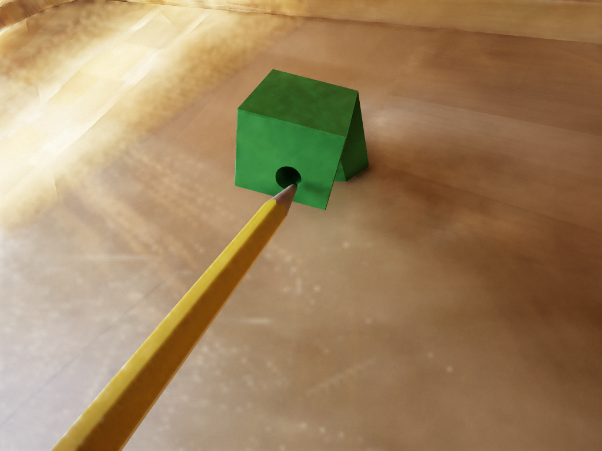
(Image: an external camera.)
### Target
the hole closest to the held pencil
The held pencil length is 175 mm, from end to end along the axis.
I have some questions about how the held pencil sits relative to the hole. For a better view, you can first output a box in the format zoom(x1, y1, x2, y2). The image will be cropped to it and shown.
zoom(240, 140, 350, 250)
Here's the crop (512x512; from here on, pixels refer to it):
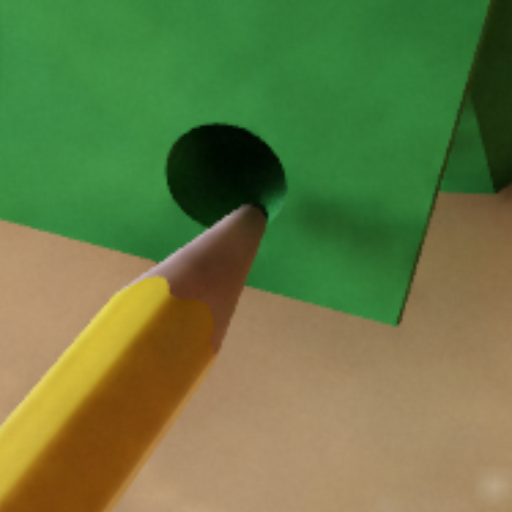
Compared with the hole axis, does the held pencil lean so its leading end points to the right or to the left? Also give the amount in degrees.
right, 9.1 degrees
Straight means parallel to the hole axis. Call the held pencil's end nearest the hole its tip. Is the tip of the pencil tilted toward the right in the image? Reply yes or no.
yes
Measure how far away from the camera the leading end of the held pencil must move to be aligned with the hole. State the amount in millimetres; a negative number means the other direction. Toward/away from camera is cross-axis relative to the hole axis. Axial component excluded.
0
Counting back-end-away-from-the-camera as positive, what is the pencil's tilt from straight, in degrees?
-4.0 degrees
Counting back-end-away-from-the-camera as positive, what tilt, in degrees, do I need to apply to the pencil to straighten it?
4.0 degrees
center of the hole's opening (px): (226, 180)
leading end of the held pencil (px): (258, 211)
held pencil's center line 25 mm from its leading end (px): (96, 419)
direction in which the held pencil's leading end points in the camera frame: [0.33, -0.54, 0.78]
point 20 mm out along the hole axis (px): (141, 372)
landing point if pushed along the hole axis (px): (264, 197)
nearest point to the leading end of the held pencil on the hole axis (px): (219, 194)
